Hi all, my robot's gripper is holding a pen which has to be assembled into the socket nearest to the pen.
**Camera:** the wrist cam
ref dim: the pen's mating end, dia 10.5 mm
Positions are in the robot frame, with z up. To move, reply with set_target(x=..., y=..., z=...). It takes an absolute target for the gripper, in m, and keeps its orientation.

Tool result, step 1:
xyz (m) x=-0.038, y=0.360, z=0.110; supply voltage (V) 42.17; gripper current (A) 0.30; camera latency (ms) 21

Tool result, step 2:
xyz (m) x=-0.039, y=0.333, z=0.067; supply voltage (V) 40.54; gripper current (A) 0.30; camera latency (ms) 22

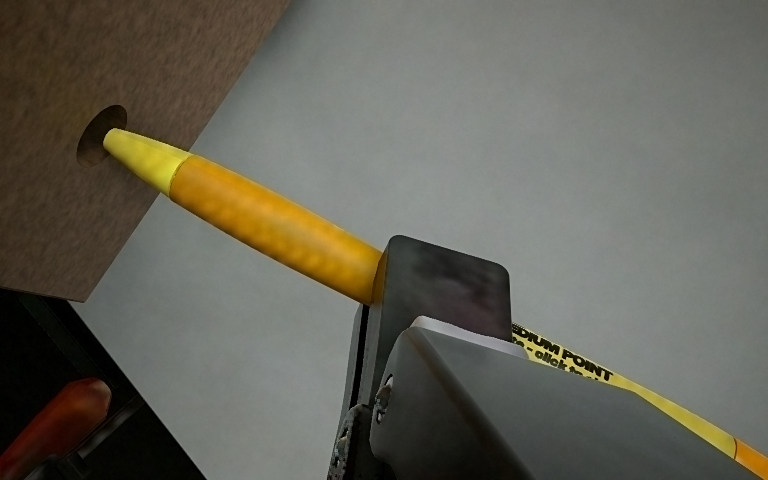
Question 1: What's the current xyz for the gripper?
x=-0.039, y=0.333, z=0.067
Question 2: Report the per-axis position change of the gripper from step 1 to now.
x=-0.001, y=-0.027, z=-0.043
